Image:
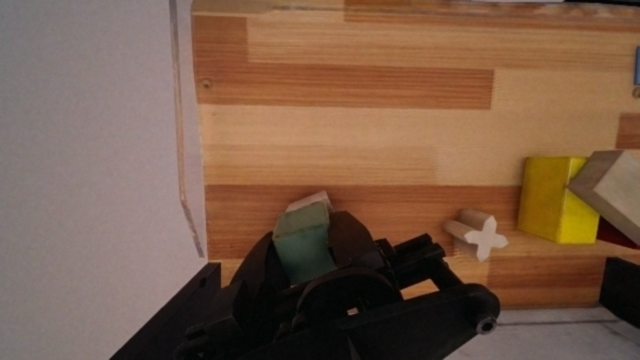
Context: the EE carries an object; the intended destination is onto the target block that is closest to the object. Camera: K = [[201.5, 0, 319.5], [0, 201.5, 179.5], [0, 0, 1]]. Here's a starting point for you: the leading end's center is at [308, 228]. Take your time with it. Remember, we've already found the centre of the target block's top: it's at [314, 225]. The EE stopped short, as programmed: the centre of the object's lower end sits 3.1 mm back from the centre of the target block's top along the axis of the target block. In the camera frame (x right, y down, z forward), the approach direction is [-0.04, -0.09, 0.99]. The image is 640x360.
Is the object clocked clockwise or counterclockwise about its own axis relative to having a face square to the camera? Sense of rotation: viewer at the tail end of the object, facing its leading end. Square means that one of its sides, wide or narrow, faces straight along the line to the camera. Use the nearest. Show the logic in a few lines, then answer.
Across its leading end, its midline runs from [286, 234] to [330, 222]
Square to the camera, that would run from [285, 228] to [331, 228]
So it's rolled about 17° counterclockwise
Answer: Counterclockwise

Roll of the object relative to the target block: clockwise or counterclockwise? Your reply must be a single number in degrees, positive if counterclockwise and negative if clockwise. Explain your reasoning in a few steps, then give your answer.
Across its leading end, its midline runs from [286, 234] to [330, 222]
Matched to the target block, that would run from [287, 236] to [330, 220]
So it's rolled about 6° clockwise
Answer: -6

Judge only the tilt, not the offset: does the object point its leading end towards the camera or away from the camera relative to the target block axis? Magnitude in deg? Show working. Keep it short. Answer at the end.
If it were straight, the object would be seen about 19° from end-on
It's seen about 28° from end-on
Its tail end leans 28 - 19 = 9° away from the camera, so its leading end points towards the camera
Answer: Towards, 9°

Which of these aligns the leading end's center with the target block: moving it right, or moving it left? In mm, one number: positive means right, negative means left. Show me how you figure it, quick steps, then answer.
Leading end at [308, 228], target block at [314, 225]
Gap along the axis ≈ 3.1 mm
Pushed straight on, it lands at [308, 226]
Its miss has a component of 5.4 px left
Scale that way ≈ 1.55 px/mm
Offset = 5.4 / 1.55 = 3.5 mm
Answer: 3.5

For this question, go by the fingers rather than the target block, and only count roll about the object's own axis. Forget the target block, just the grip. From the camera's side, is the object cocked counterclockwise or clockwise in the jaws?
clockwise

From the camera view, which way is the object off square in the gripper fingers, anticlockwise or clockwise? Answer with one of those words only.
clockwise

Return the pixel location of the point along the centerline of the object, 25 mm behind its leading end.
[308, 251]

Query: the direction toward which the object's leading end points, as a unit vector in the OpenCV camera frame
[-0.05, -0.24, 0.97]

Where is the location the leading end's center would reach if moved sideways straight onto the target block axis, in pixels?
[314, 227]

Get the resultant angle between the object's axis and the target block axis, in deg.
9°
